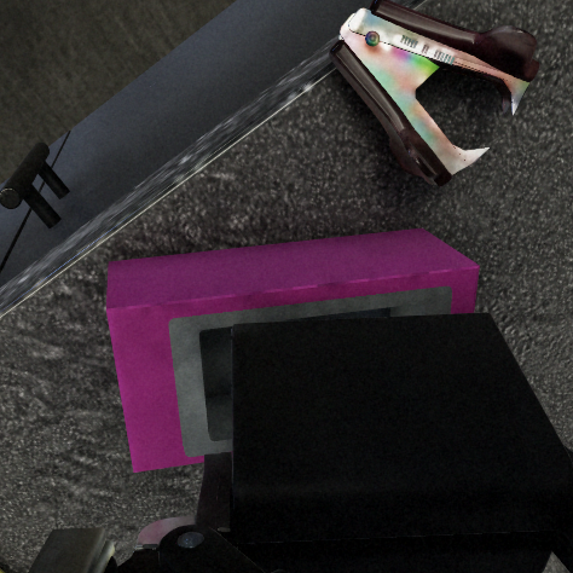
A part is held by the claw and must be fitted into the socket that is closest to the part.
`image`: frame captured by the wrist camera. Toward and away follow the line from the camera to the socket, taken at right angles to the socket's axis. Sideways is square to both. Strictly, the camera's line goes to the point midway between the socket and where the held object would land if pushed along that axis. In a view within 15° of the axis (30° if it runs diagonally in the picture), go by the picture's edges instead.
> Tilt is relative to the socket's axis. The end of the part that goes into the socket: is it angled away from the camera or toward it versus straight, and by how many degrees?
Toward the camera, 6°

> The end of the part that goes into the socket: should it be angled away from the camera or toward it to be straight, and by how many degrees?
Away from the camera, 6°

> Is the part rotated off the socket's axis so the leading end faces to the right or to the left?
Right

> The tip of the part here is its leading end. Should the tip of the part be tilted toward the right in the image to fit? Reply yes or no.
no

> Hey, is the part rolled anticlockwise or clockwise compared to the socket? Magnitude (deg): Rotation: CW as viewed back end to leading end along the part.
0°

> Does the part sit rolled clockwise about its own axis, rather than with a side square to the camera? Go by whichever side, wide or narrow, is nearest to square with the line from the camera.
Yes

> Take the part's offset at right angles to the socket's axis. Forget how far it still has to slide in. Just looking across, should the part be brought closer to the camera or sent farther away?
farther away

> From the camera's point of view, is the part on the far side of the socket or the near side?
The near side

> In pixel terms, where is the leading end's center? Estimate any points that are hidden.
(356, 373)

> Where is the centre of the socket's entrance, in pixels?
(315, 374)

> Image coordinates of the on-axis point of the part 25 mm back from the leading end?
(371, 434)

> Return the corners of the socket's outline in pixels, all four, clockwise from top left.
(198, 330), (426, 302), (417, 412), (209, 442)

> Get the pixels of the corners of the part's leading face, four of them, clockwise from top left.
(230, 322), (492, 310), (467, 418), (237, 428)

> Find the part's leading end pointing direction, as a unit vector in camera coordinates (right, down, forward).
[-0.02, -0.62, 0.78]

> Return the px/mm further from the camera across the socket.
2.7

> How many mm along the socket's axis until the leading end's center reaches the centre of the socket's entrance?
19.0 mm

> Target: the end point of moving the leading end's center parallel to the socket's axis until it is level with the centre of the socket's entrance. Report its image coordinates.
(337, 345)

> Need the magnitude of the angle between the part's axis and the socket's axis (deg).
14
